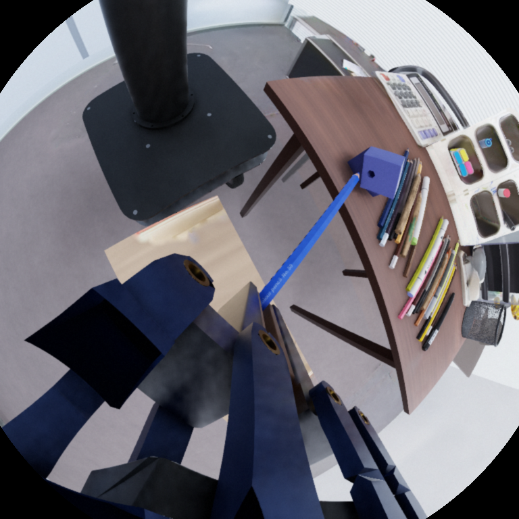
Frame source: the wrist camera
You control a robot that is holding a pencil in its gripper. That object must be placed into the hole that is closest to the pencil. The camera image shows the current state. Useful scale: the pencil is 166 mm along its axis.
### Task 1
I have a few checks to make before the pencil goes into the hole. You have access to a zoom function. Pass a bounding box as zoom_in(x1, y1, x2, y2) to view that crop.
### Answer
zoom_in(320, 120, 420, 220)
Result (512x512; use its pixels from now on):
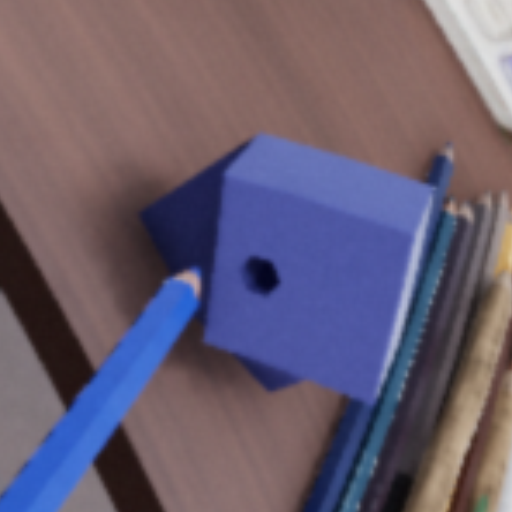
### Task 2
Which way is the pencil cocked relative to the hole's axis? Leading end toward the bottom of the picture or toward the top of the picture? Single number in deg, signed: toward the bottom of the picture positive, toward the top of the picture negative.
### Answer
2
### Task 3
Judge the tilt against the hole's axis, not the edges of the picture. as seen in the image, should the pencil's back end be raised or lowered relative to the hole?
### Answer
it should be lowered.
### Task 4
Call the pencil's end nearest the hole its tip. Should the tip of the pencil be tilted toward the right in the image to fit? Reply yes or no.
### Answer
yes
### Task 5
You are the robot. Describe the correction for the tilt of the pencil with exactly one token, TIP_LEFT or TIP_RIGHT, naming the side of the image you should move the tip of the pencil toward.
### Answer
TIP_RIGHT
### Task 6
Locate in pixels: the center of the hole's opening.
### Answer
(259, 276)
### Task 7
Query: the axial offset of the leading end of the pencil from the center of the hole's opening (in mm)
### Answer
18 mm
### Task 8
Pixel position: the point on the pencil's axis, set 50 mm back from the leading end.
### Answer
(100, 406)
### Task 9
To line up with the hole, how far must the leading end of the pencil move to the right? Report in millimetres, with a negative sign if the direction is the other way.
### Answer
9
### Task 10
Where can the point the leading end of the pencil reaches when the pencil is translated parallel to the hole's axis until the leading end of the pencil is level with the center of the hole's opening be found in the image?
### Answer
(227, 233)
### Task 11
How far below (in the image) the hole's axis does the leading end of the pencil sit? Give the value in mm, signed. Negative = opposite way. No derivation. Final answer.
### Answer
-5
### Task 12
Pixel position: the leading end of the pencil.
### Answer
(197, 270)
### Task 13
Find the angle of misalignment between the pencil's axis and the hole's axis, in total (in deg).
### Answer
3°
